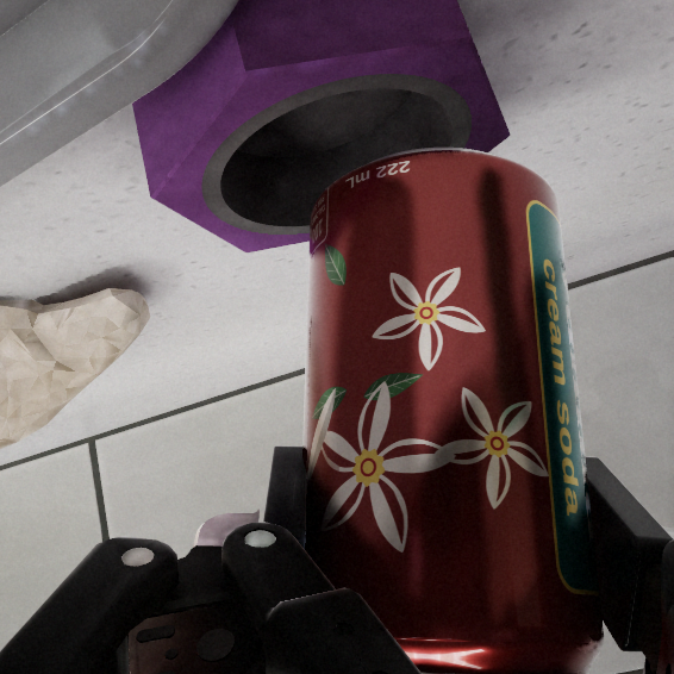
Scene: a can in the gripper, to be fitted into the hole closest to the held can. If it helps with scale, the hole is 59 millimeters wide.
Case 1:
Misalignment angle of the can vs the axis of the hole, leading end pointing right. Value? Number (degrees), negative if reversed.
15

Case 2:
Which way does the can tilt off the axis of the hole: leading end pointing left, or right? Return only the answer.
right

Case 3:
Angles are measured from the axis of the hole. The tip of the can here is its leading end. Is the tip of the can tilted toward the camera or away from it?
away

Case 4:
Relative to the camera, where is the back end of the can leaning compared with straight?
Toward the camera

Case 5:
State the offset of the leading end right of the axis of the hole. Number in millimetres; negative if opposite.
18.8

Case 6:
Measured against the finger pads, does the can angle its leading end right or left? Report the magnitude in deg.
0°

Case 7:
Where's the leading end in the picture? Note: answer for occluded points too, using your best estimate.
(430, 201)

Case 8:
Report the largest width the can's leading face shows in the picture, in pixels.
205 px

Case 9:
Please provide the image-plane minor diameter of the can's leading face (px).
103 px

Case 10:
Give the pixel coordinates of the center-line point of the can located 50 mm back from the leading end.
(436, 404)

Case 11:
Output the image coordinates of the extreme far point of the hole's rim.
(357, 214)

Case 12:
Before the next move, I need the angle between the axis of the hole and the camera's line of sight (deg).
60°

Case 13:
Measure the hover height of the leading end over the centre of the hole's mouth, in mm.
16.0 mm

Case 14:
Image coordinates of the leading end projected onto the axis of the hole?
(353, 223)

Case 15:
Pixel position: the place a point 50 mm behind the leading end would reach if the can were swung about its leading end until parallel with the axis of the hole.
(497, 399)

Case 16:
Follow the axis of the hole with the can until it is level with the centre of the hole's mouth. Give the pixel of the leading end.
(411, 145)

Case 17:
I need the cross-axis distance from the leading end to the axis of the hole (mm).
18.9 mm
